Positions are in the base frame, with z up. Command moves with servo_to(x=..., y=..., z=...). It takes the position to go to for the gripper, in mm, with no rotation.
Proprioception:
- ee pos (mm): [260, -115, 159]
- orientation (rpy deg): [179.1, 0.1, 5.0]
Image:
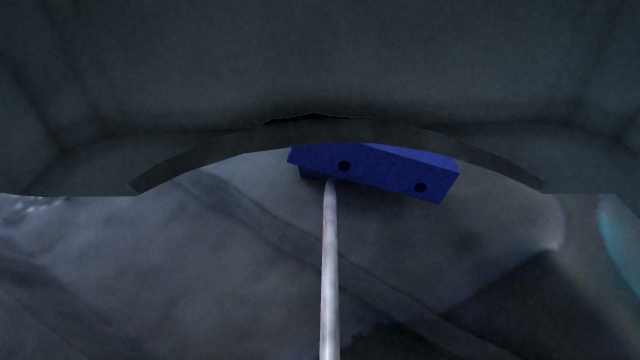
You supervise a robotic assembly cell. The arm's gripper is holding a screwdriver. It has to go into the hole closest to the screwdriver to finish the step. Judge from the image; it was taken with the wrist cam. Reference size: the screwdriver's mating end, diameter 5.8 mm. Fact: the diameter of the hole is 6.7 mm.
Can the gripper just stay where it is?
servo_to(x=260, y=-115, z=159)
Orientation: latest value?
[179.1, 0.1, 5.0]
